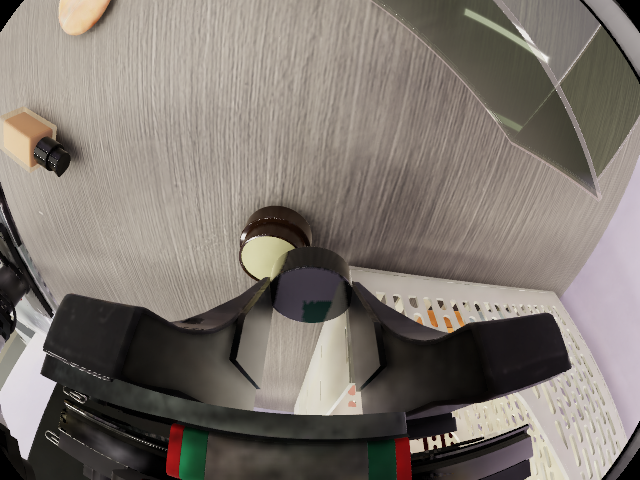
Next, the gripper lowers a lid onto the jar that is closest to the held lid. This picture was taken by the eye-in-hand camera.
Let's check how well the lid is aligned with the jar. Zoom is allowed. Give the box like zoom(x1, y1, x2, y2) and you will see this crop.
zoom(170, 150, 390, 370)
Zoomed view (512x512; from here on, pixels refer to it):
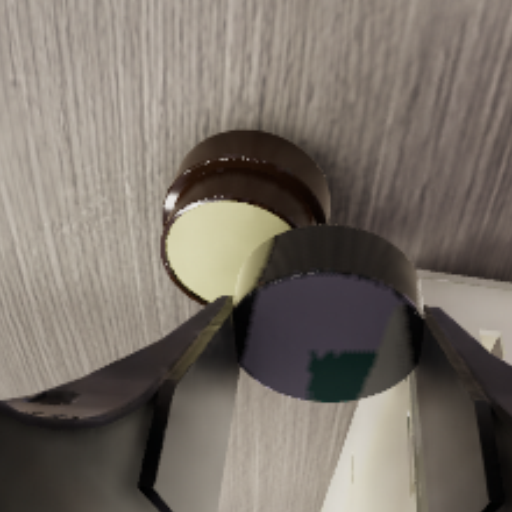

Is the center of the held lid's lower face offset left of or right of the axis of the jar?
Right

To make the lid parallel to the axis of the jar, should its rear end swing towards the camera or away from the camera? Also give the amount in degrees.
Towards, 0.6 degrees
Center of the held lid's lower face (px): (328, 296)
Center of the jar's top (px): (235, 261)
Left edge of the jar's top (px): (158, 248)
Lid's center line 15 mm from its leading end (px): (326, 343)
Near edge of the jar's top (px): (241, 197)
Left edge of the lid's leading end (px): (236, 283)
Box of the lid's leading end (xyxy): [237, 223, 421, 356]
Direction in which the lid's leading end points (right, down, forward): [0.00, -0.59, 0.81]
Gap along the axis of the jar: 8.6 mm
